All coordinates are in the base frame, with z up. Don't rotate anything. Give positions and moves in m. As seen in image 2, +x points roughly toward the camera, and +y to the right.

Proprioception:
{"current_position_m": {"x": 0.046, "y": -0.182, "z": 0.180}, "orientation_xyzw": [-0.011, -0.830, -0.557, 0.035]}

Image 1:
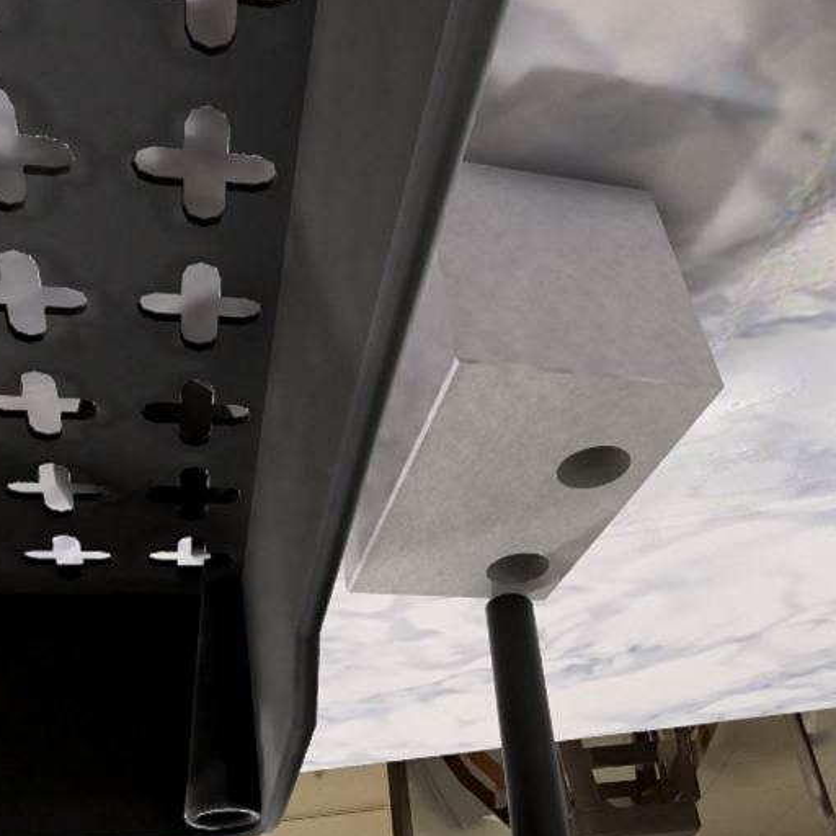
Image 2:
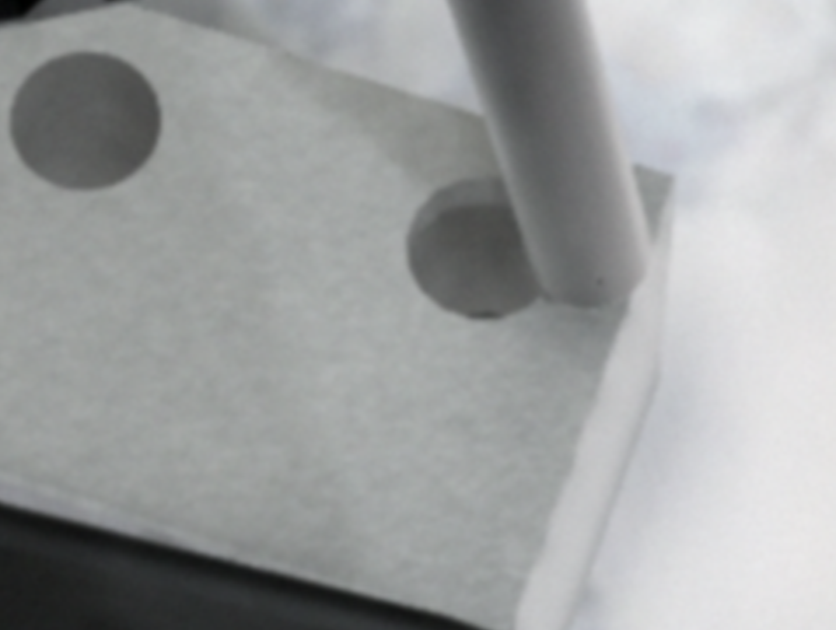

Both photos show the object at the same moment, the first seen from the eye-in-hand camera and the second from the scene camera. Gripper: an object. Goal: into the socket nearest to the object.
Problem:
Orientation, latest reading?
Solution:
[-0.011, -0.830, -0.557, 0.035]

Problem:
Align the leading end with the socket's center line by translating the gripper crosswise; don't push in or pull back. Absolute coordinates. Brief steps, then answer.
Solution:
Now at {"x": 0.046, "y": -0.182, "z": 0.180}
Move by {"x": -0.001, "y": -0.011, "z": 0.000}
x: 0.046 - 0.001 = 0.045
y: -0.182 - 0.011 = -0.193
z: 0.180 + 0.000 = 0.180
Final answer: {"x": 0.045, "y": -0.193, "z": 0.180}
